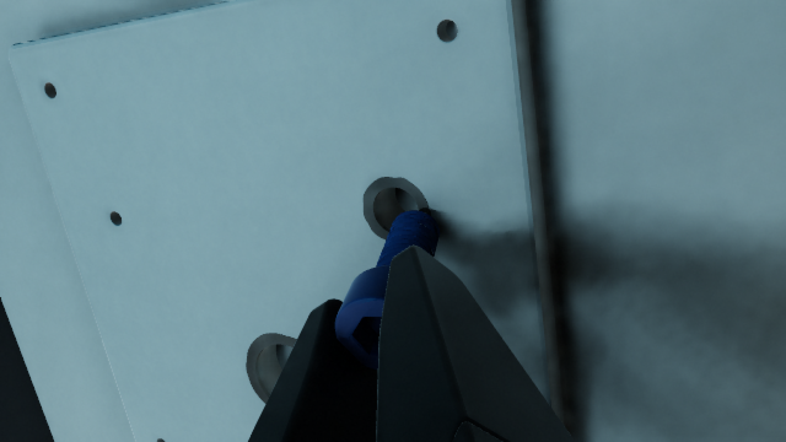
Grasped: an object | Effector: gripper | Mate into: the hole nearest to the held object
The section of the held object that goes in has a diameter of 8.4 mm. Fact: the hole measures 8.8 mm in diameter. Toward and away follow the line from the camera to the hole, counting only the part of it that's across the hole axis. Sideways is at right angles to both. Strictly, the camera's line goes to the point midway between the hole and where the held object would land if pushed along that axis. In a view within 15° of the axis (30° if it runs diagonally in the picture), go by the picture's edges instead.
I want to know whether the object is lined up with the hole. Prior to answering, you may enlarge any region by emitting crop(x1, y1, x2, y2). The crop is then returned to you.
crop(300, 110, 480, 290)
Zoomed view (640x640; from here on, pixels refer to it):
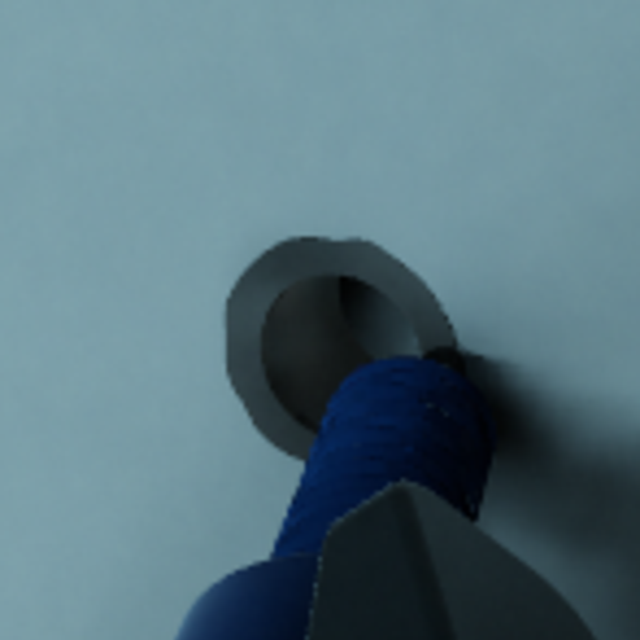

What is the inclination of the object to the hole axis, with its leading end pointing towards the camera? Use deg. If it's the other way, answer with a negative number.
-2

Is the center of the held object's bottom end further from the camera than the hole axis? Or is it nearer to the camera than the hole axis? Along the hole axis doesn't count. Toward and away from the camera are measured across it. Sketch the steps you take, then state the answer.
Leading end at (412, 426), hole at (340, 359)
Gap along the axis ≈ 2.0 mm
Pushed straight in, it lands at (427, 412)
Its miss has a component of 31.0 px nearer to the camera
Scale that way ≈ 17.5 px/mm
Offset = 31.0 / 17.5 = 1.8 mm
Answer: nearer

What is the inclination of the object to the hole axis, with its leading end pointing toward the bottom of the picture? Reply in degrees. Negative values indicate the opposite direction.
-14
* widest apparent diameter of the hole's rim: 178 px
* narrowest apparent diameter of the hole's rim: 152 px
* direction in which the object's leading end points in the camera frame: [0.21, -0.48, 0.85]
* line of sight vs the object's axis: 32 deg
